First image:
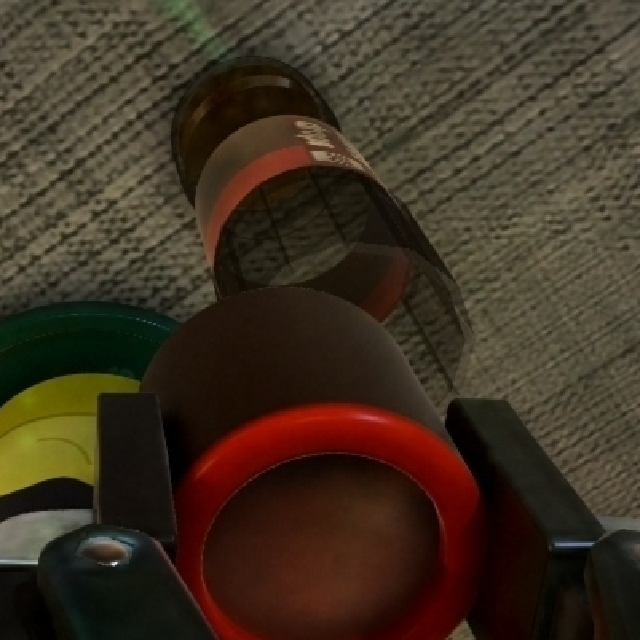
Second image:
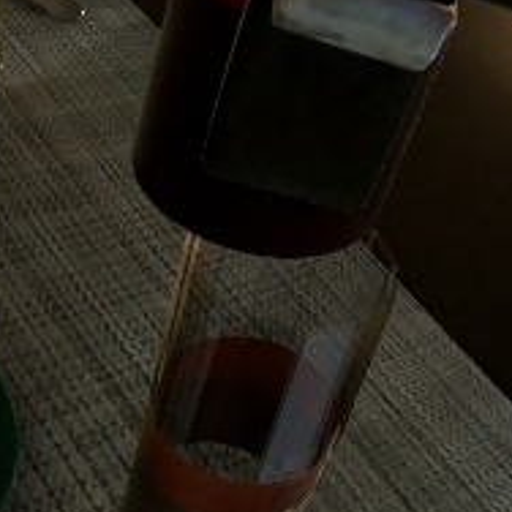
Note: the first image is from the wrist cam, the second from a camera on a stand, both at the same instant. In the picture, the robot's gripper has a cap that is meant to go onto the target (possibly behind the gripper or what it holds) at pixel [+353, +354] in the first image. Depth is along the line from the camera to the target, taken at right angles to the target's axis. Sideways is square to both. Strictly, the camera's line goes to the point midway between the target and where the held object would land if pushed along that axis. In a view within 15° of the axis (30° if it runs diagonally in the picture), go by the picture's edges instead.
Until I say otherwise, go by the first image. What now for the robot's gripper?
Move the cap 13 mm right and 3 mm to the near side. Then guide it straight on.
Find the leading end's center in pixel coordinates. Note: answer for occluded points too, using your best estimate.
(275, 419)
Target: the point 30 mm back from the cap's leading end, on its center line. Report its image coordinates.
(307, 535)
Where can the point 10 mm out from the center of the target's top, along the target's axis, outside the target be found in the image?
(367, 387)
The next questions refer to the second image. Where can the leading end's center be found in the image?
(260, 175)
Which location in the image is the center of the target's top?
(295, 255)
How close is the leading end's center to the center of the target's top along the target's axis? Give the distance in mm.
5 mm
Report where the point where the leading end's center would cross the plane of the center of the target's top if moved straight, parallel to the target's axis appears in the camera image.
(253, 200)
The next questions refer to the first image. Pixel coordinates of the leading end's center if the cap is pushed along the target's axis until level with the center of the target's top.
(270, 401)
